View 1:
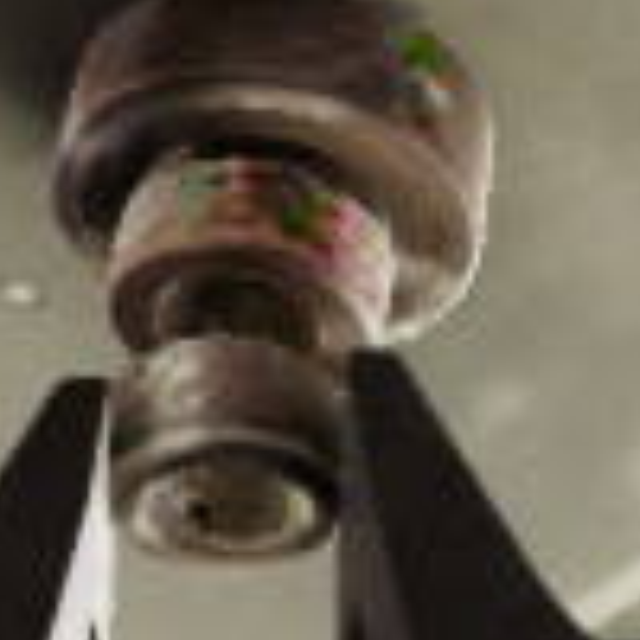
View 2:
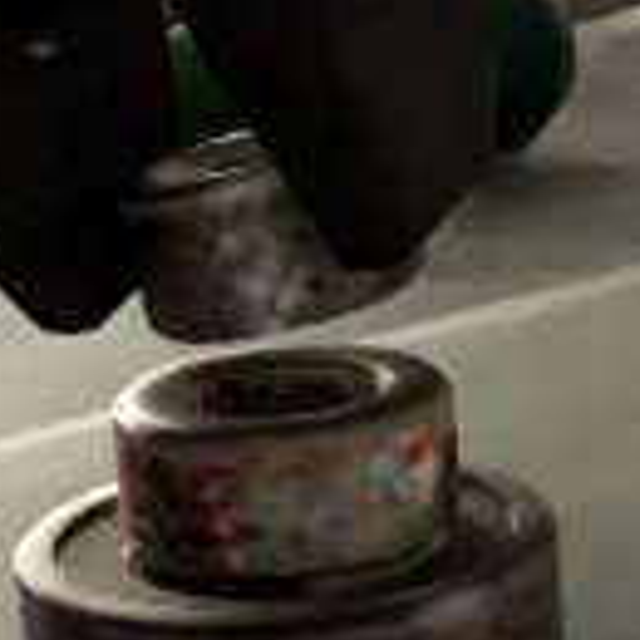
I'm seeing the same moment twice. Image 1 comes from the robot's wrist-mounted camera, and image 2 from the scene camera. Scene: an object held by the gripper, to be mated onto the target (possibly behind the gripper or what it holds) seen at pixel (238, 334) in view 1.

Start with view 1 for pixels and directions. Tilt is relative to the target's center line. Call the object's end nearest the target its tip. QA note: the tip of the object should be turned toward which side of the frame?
Right
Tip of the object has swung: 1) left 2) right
1
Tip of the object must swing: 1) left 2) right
2
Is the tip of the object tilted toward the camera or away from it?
away
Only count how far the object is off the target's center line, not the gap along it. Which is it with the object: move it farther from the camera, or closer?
Move it closer to the camera, 2 mm.
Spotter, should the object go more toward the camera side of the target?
Yes
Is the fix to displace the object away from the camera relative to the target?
No
